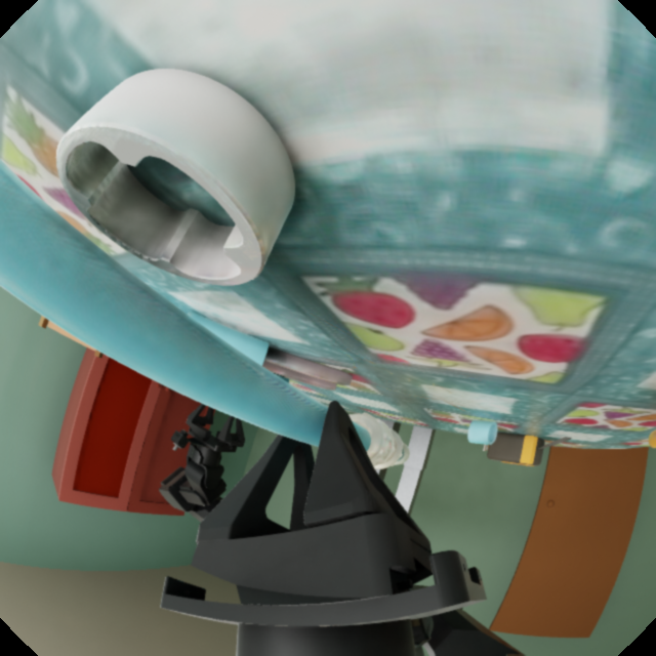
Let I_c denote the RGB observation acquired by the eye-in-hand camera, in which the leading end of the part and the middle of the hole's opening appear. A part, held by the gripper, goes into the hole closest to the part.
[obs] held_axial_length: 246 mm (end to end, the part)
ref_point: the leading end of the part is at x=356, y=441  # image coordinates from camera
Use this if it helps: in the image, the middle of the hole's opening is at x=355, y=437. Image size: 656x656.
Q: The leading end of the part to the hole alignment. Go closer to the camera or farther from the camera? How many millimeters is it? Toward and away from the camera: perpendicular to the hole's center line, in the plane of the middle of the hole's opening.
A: 4 mm farther
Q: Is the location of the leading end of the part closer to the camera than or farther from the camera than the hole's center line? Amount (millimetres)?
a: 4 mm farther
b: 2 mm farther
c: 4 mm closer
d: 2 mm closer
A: c
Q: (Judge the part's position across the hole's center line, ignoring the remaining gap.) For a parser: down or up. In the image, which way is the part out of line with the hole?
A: down
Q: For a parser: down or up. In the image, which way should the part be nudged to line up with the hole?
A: up
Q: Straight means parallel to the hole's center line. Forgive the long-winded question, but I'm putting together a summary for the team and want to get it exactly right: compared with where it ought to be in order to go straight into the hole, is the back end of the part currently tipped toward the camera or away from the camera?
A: Away
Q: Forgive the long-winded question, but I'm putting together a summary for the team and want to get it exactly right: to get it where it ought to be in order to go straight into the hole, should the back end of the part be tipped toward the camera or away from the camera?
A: Toward
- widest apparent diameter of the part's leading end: 32 px
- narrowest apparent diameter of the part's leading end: 29 px
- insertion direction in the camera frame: [0.36, 0.45, 0.81]
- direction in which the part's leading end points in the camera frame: [0.45, 0.48, 0.75]
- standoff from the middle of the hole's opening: 8 mm
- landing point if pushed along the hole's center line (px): x=359, y=443
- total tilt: 6.3 degrees
